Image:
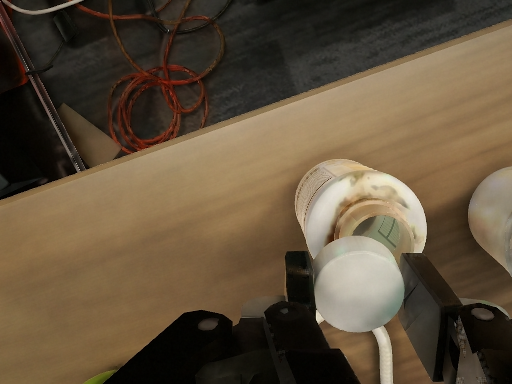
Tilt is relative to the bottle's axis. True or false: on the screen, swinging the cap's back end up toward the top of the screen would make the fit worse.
False
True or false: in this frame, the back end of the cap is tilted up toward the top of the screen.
False
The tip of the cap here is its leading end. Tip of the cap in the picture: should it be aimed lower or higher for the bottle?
lower
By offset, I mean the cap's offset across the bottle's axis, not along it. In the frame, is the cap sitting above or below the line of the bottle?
Below
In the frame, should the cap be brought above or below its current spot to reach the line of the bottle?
Above
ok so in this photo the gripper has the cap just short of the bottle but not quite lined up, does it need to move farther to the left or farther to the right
farther to the right
